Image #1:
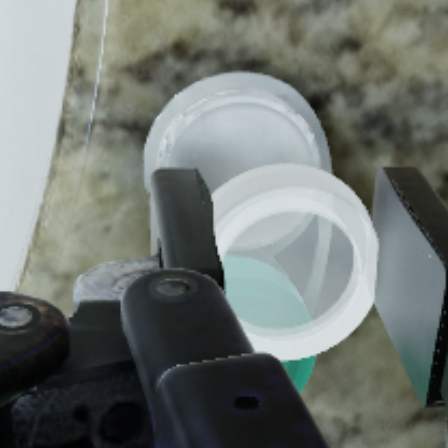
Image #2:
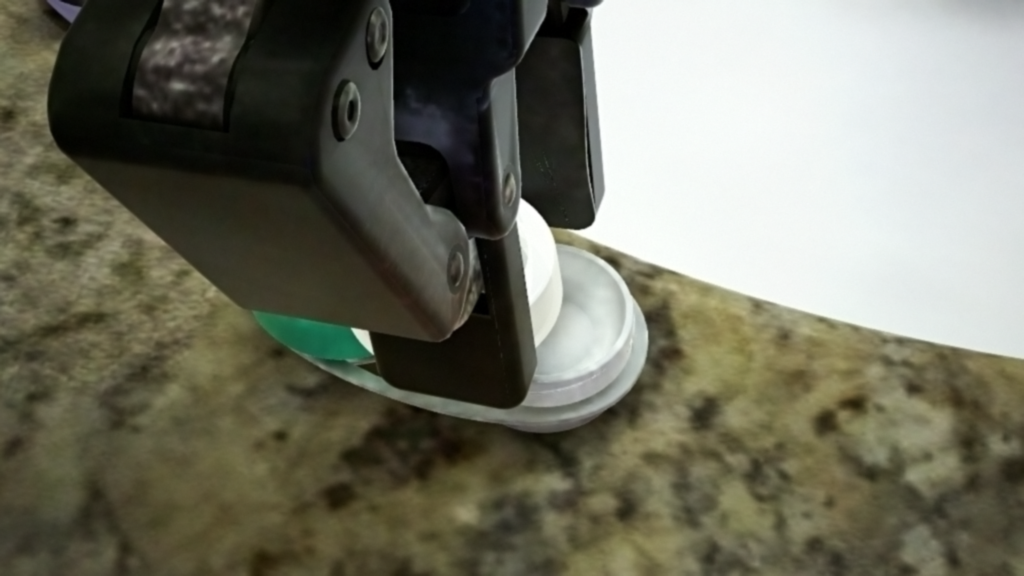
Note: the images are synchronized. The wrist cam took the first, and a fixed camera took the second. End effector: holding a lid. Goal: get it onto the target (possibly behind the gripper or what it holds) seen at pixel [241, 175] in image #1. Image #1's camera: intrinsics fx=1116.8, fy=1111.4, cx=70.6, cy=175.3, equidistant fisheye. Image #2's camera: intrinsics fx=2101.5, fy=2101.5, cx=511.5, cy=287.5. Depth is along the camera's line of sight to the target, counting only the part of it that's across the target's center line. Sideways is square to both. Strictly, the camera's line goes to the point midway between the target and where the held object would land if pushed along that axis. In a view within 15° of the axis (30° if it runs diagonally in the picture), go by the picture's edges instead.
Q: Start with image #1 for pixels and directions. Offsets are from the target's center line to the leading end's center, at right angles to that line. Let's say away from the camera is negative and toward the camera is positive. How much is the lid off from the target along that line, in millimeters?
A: -13.2 mm

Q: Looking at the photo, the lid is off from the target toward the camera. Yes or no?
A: No
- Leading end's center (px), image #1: (280, 256)
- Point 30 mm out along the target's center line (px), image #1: (271, 241)
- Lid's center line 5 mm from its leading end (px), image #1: (285, 268)
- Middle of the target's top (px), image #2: (542, 309)
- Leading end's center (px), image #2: (453, 293)
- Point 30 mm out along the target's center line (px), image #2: (541, 170)
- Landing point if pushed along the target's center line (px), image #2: (454, 322)
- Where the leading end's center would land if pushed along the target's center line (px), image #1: (273, 241)

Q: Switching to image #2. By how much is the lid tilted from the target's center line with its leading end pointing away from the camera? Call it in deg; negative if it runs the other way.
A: -0.2
